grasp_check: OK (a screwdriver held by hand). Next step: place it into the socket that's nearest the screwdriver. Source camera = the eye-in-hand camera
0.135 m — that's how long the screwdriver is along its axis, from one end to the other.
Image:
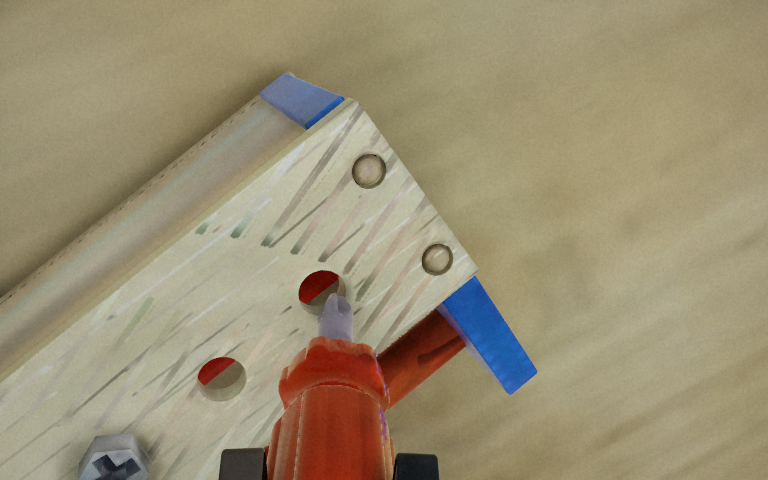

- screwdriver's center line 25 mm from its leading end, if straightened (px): [356, 330]
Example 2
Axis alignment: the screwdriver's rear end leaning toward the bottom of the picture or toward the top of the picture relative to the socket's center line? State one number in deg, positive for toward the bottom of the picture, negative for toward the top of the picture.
+1
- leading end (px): [335, 300]
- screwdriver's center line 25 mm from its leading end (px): [335, 332]
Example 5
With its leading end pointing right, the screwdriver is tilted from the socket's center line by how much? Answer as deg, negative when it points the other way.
+13
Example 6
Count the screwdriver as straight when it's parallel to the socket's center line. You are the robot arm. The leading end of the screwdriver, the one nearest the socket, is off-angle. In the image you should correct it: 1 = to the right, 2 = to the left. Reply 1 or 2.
2
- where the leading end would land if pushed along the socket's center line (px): [329, 291]
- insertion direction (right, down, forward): [-0.28, -0.26, 0.92]
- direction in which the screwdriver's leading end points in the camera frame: [-0.05, -0.28, 0.96]
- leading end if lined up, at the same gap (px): [328, 302]
